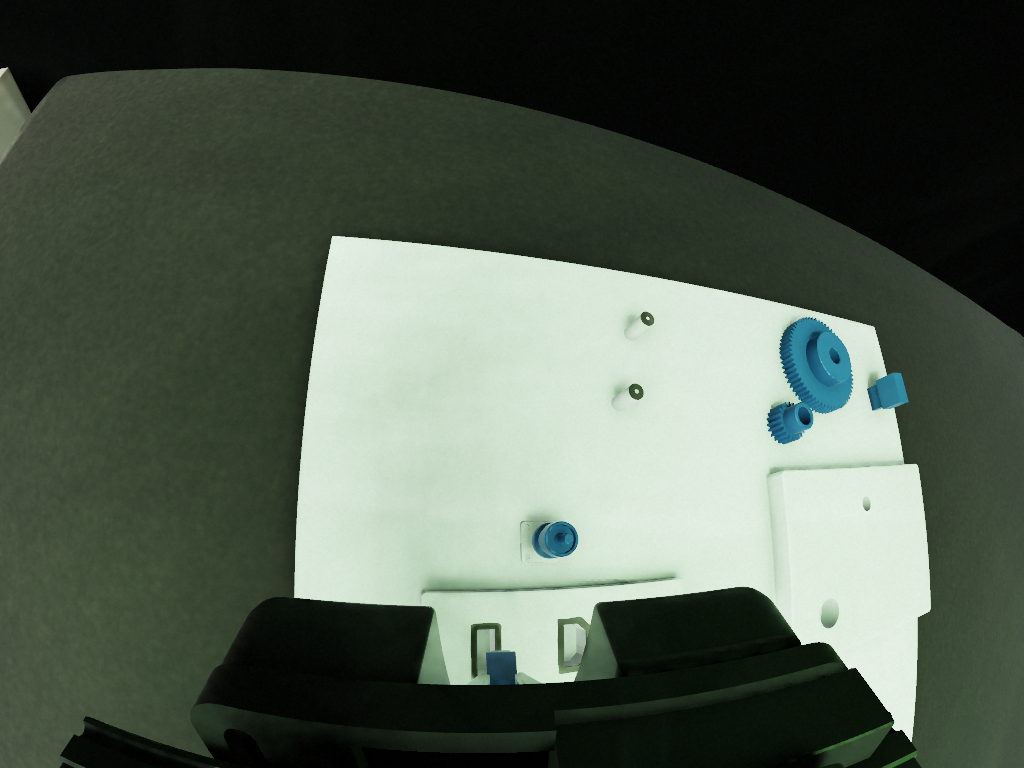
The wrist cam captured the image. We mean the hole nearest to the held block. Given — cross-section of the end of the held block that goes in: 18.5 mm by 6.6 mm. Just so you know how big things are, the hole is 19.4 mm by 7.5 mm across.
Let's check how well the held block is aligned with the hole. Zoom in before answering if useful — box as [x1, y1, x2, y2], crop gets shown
[430, 580, 570, 720]
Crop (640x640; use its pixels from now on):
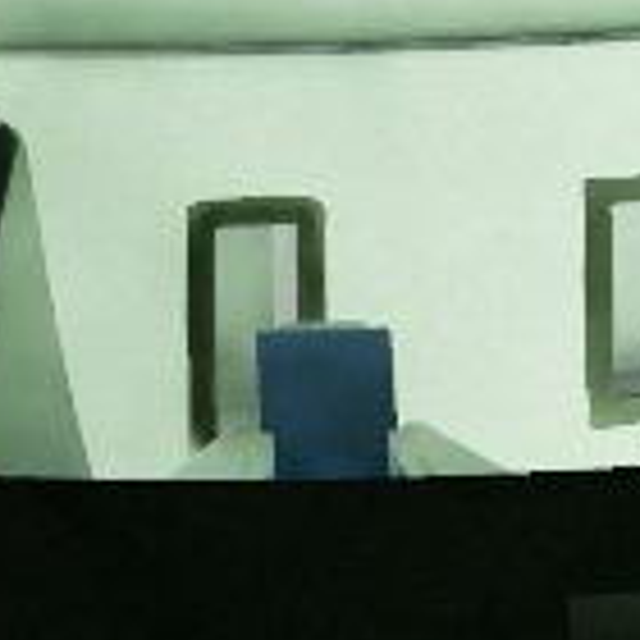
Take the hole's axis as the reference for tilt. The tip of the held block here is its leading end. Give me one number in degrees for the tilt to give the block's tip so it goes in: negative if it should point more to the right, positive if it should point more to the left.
+12.4°
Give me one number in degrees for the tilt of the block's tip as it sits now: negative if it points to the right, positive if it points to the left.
-12.4°
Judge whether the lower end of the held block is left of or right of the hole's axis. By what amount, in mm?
0.0 mm
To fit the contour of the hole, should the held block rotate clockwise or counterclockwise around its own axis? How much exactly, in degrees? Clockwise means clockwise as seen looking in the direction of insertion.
clockwise, 1.0°
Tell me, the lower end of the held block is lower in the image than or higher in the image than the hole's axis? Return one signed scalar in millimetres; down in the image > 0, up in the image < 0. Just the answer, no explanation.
3.9
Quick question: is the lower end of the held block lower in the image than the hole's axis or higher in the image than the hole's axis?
lower
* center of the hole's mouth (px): [258, 333]
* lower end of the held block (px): [324, 436]
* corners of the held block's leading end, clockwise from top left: [277, 323], [364, 320], [371, 546], [284, 548]
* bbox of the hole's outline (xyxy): [213, 224, 302, 441]
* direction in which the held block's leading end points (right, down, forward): [-0.04, 0.33, 0.94]
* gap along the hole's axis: 24.1 mm
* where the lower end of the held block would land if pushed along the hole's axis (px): [258, 375]
